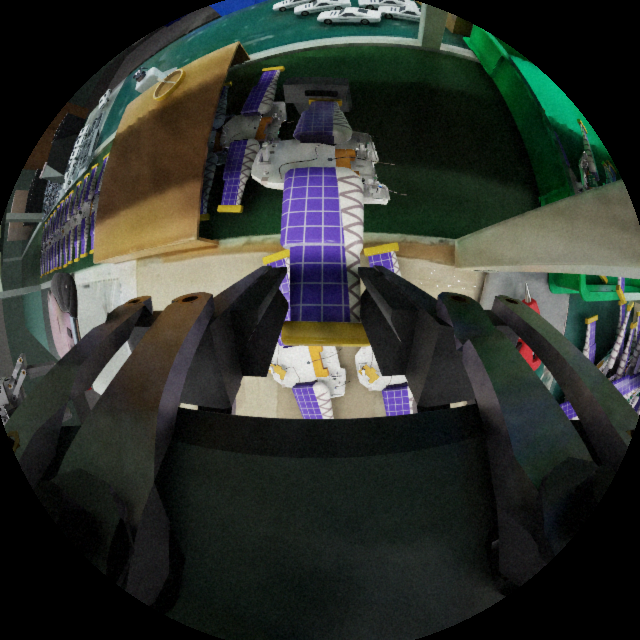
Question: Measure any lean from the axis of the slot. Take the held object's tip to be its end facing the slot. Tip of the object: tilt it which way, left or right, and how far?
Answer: 3° to the right
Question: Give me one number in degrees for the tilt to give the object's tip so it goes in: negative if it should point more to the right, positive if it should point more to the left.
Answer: -3°
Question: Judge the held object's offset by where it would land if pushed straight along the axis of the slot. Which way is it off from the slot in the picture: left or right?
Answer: Right
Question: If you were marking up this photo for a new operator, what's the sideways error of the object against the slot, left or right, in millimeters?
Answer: Right, 6.7 mm
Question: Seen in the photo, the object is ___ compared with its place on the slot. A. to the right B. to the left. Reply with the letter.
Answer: A
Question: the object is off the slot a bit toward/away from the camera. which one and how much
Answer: away, 5.0 mm
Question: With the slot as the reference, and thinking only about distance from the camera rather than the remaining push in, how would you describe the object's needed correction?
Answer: Closer to the camera
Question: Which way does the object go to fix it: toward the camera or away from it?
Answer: Toward the camera, 5.0 mm.
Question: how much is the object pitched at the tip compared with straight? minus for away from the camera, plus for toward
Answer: -8°
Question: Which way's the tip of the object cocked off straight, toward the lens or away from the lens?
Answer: Away
